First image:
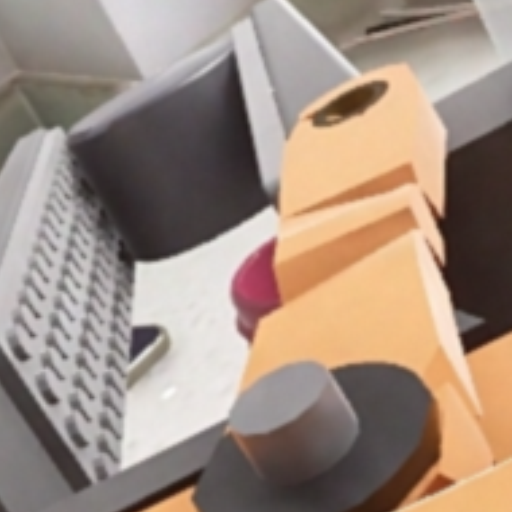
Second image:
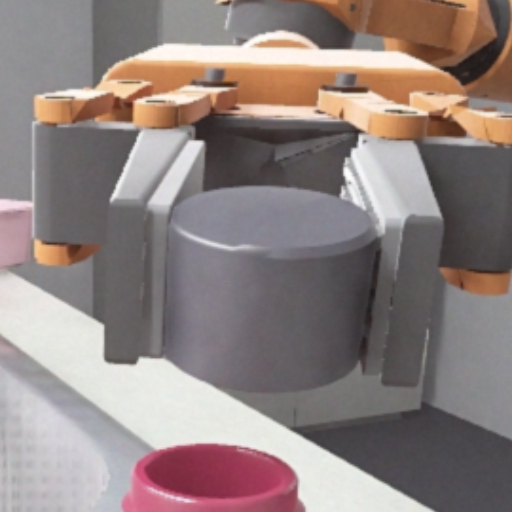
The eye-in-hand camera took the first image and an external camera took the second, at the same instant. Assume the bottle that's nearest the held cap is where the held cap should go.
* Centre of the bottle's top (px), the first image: (298, 259)
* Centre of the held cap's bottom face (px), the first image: (220, 210)
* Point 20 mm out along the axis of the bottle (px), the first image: (232, 139)
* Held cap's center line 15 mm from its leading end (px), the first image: (163, 110)
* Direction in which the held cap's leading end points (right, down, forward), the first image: [0.50, 0.86, 0.10]
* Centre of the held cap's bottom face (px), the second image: (259, 349)
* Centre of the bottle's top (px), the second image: (214, 470)
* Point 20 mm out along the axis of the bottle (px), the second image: (220, 322)
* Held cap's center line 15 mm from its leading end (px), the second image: (268, 241)
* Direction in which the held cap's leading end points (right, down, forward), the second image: [0.01, 0.87, 0.49]
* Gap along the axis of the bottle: 14.8 mm
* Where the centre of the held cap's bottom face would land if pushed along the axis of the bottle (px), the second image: (253, 452)
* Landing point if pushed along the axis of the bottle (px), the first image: (271, 300)
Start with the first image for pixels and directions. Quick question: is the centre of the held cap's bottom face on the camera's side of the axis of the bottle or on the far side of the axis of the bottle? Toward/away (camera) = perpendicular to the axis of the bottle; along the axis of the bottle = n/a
Camera's side
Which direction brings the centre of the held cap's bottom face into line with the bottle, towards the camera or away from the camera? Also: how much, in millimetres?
Away, 7.0 mm
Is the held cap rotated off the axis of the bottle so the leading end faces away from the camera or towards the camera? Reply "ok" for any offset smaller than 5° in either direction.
Towards
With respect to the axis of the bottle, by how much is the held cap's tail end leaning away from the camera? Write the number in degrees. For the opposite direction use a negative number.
11
